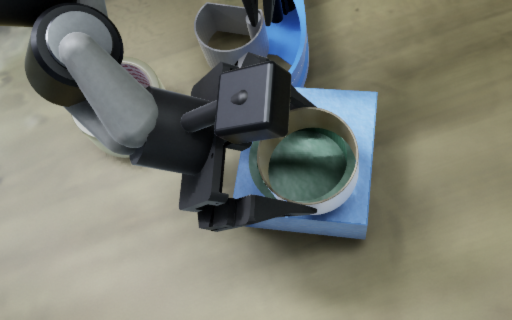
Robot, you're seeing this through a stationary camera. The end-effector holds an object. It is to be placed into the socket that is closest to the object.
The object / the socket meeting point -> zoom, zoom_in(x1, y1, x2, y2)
zoom_in(170, 40, 390, 260)
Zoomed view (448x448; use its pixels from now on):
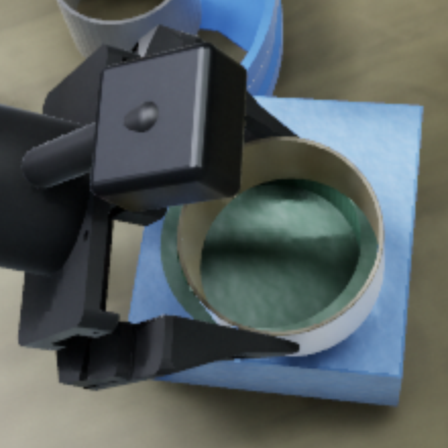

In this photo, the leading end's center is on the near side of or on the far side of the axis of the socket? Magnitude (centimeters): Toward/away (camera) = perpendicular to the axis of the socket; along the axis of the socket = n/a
1.49 cm to the near side

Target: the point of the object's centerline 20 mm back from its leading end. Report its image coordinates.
(285, 252)

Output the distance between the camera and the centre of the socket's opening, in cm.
48.5 cm

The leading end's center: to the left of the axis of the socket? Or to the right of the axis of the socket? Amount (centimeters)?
0.74 cm right

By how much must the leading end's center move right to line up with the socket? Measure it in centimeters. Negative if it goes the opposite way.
-0.74

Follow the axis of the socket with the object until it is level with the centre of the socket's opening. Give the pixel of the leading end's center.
(289, 268)

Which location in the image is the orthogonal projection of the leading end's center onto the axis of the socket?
(266, 234)

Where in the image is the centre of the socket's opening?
(267, 240)

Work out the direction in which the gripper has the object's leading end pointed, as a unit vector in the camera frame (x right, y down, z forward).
[0.18, 0.26, 0.95]

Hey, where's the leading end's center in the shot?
(289, 263)

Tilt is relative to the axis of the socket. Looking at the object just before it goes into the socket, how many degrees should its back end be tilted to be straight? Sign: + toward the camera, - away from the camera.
-7°

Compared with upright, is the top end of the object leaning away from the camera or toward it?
toward
